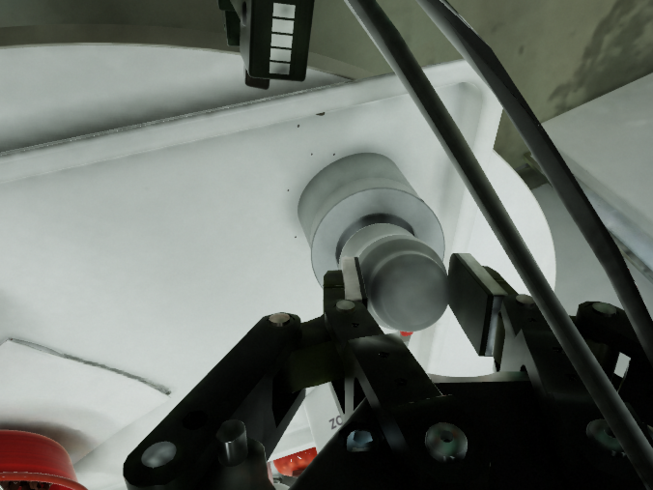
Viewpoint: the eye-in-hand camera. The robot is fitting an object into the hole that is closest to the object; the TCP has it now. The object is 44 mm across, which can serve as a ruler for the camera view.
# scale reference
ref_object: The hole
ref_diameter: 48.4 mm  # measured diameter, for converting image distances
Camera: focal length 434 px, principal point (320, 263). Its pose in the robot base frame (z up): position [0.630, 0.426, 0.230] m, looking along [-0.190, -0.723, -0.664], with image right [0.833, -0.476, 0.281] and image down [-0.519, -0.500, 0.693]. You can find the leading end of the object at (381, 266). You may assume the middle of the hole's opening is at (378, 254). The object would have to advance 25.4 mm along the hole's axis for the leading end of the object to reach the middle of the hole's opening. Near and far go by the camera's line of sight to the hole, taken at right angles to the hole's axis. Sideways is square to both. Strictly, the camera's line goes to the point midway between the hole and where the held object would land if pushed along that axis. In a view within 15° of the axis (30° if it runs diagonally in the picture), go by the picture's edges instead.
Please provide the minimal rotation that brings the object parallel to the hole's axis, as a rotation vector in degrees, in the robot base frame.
[12, -7, 3]

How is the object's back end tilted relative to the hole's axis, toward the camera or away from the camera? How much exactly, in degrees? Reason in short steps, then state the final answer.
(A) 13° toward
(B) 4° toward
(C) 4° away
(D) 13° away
Leading end at (381, 266)
50 mm back along its center line: (401, 284)
If it were straight, that would be at (401, 314)
The difference has a component of 25.6 px toward the camera
At about 2.2 px/mm, that's 25.6 / 2.2 = 11.6 mm
Its back end leans asin(11.6 / 50) = 13° that way, so its leading end points away from the camera
=> A

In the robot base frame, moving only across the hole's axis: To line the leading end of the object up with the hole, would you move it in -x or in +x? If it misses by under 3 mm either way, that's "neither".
neither

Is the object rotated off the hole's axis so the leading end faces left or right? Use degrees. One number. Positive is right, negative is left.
-5

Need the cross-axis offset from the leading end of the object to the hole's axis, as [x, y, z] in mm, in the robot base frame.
[0.0, -3.4, 1.8]

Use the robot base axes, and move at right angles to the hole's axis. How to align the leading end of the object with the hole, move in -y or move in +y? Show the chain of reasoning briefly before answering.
Move right ≈ 0.7 mm, along [0.98, -0.16, 0.08]
Move away from the camera ≈ 3.8 mm, along [-0.18, -0.87, 0.46]
y: 0.7 × -0.16 + 3.8 × -0.87 = -3.4 mm
=> -y

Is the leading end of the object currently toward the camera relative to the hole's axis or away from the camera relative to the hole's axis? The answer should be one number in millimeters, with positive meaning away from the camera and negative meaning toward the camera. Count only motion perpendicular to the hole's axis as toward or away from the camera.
-3.8

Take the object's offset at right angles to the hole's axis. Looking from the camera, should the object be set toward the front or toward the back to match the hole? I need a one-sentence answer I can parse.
It should be set toward the back.

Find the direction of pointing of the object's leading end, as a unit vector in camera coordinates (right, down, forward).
[-0.02, -0.14, 0.99]

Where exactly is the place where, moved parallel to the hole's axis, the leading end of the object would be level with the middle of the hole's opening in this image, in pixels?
(374, 248)
